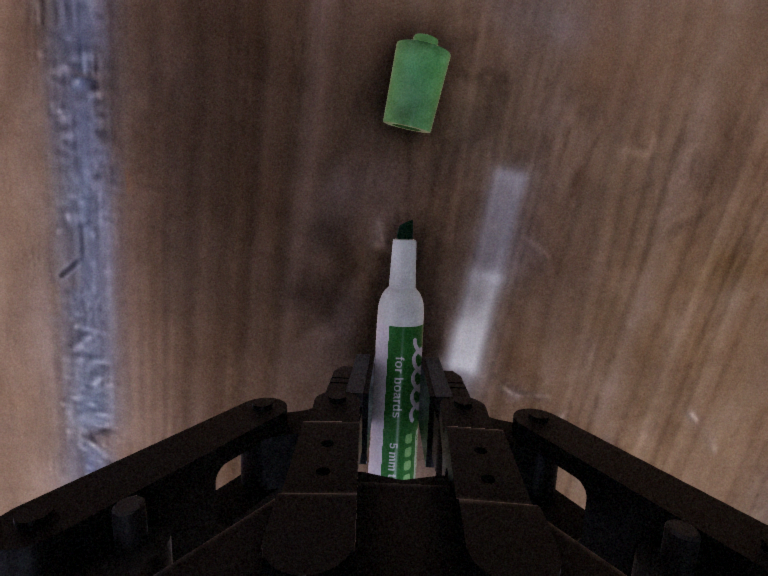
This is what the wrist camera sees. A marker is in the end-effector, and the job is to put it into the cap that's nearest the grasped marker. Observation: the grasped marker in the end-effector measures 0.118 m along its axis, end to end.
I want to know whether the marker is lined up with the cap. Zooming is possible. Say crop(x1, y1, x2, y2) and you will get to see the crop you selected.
crop(280, 50, 560, 330)
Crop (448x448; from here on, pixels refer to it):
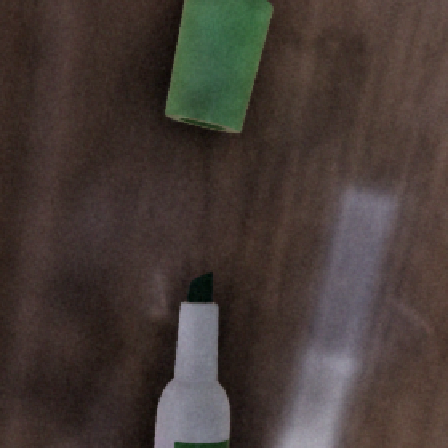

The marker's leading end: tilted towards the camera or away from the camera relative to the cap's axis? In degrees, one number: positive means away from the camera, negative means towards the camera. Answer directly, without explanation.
7

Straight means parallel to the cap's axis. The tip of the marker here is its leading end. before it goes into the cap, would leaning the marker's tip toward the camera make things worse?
no

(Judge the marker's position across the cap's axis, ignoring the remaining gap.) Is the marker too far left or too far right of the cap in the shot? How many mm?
Right, 7.2 mm

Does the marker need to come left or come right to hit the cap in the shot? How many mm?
Left, 7.2 mm

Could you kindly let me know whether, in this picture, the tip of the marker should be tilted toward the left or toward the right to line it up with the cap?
The tip should be tilted toward the right.

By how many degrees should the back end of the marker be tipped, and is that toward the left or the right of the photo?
10°, toward the left.

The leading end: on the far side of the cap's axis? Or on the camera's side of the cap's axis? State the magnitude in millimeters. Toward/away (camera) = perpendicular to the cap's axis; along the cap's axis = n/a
Hard to tell from this view: probably between 10.0 mm to the camera's side and 5.0 mm to the far side. I'd look again from closer, or from another side.

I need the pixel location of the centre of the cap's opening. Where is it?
(202, 124)

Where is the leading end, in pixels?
(205, 271)

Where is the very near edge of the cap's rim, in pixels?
(202, 121)

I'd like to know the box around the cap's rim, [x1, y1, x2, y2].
[179, 118, 225, 129]

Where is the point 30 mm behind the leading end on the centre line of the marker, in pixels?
(197, 411)

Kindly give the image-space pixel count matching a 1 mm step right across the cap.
5.0

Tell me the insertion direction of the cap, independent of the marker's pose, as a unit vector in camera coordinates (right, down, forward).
[0.21, -0.94, -0.28]

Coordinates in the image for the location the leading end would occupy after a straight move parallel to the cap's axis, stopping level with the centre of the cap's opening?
(238, 131)

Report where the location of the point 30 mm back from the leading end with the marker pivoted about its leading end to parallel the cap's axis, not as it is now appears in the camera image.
(174, 404)
